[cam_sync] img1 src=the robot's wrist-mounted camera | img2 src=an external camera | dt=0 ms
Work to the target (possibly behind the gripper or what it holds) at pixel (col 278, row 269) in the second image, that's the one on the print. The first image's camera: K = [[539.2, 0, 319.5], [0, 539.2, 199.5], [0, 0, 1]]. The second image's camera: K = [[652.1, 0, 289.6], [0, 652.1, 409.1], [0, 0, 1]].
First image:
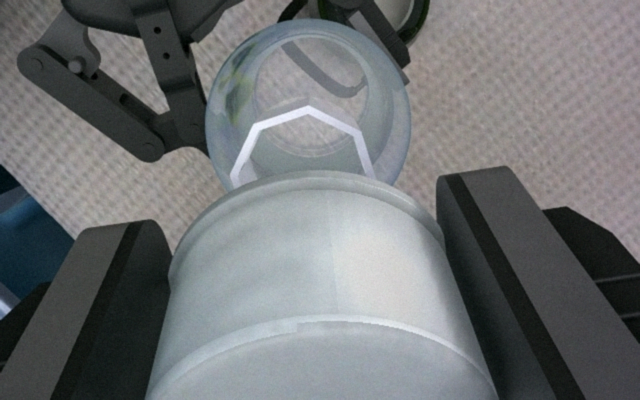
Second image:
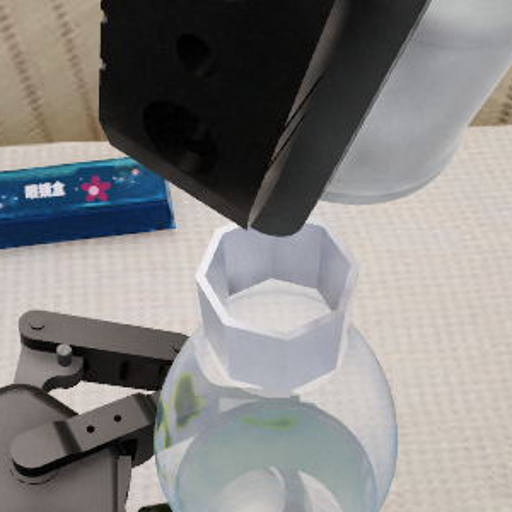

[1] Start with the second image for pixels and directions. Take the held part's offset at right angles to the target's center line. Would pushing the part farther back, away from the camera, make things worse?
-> No
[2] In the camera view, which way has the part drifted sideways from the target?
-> To the right
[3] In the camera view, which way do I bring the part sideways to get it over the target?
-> To the left
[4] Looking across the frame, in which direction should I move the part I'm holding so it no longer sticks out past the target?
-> To the left.
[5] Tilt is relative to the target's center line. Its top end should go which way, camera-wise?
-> Away from the camera.
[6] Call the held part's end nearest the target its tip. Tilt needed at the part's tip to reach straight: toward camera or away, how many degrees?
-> Toward, 7.6°
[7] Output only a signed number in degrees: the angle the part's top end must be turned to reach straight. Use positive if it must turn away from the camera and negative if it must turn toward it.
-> 7.6
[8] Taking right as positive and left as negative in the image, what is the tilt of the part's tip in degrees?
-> -15.7°
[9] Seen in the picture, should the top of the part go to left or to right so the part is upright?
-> left
